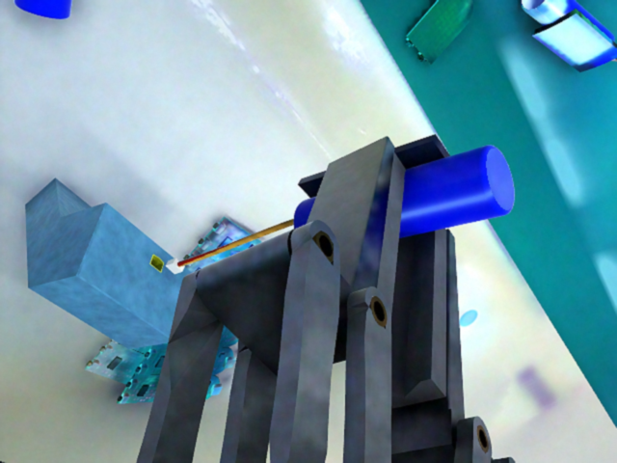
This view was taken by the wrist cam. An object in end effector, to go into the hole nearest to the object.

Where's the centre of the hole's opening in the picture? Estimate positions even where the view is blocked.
(157, 262)

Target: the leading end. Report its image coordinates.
(171, 267)

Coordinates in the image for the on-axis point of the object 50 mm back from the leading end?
(253, 245)

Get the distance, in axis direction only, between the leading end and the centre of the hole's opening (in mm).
5.5 mm

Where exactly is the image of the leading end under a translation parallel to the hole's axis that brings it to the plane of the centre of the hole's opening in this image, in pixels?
(161, 269)

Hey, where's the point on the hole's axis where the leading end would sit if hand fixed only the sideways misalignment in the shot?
(167, 260)

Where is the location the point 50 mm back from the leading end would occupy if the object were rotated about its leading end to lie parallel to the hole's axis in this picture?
(270, 243)

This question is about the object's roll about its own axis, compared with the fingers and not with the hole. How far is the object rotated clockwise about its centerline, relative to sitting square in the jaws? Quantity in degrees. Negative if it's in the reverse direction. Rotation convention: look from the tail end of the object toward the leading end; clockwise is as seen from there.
-2

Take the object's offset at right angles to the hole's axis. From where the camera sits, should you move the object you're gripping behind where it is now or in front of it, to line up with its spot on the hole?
In front

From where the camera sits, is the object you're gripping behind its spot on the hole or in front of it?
Behind

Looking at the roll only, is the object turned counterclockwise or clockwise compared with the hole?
clockwise

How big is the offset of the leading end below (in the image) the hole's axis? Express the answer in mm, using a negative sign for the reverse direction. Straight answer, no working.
3.1

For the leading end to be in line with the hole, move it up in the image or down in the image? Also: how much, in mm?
up, 3.1 mm

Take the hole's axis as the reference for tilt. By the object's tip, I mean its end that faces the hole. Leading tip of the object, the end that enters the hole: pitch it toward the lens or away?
Toward the lens

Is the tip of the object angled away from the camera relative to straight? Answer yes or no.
yes
